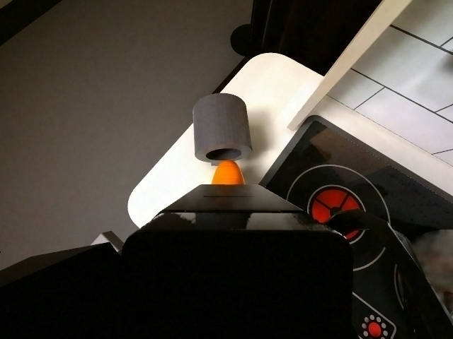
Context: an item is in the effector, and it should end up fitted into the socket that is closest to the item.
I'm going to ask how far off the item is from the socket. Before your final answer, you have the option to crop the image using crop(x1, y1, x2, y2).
crop(160, 110, 260, 210)
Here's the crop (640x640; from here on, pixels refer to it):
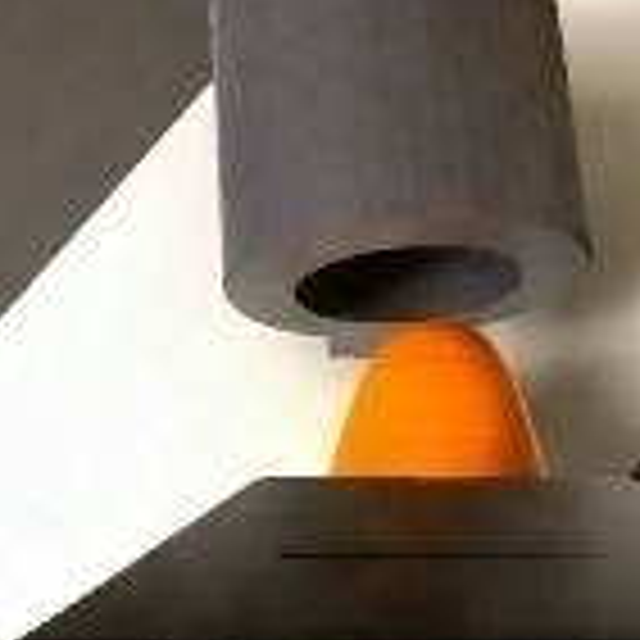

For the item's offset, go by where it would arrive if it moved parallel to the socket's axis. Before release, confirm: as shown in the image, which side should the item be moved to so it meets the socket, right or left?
Left

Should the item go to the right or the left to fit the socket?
It should go to the left.

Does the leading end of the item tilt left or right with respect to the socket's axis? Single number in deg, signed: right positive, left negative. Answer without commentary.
6

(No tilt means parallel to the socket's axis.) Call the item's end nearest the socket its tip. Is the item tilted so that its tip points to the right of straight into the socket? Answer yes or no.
yes

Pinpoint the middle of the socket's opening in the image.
[409, 289]

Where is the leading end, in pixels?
[438, 323]

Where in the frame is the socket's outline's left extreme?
[294, 300]

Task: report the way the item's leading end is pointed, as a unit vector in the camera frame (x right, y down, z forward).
[0.01, -0.98, 0.22]

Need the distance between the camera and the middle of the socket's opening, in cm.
12.9 cm

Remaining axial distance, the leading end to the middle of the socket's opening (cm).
0.49 cm

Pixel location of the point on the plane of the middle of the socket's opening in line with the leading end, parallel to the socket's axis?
[435, 290]
